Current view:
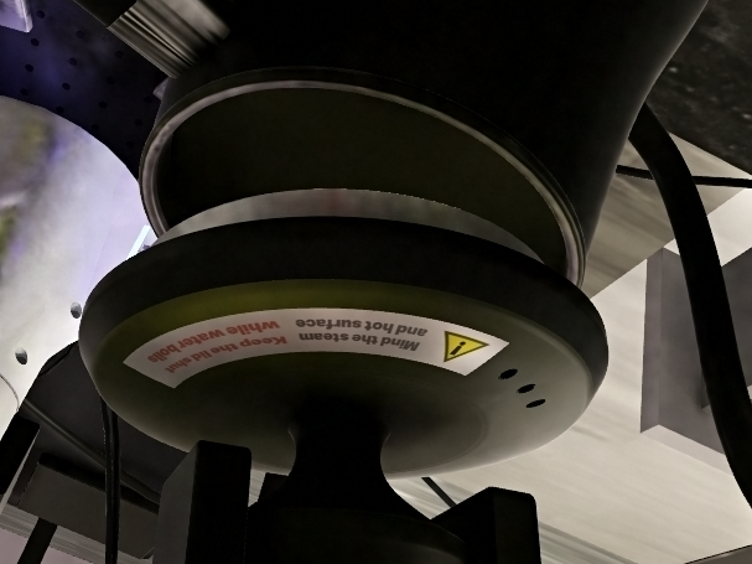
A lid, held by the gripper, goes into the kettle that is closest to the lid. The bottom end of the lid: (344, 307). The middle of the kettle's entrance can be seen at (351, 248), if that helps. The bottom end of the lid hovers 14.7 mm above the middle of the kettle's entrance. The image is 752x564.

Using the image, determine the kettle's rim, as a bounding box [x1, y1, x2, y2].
[152, 91, 566, 362]
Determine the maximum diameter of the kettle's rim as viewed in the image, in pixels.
428
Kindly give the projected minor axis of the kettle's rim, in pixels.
253
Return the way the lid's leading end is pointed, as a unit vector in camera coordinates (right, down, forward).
[0.04, -0.83, 0.56]
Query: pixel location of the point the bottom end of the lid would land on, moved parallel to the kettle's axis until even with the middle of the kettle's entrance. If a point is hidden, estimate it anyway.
(364, 239)
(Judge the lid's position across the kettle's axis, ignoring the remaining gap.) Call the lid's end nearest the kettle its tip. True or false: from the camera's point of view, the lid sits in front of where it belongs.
True
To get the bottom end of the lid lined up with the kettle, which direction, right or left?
left
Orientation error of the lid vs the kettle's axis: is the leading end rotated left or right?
left
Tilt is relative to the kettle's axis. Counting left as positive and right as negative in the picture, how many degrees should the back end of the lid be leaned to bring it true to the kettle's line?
12.7°
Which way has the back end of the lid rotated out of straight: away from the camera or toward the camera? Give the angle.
Away from the camera, 3.2°
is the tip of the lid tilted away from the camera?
no
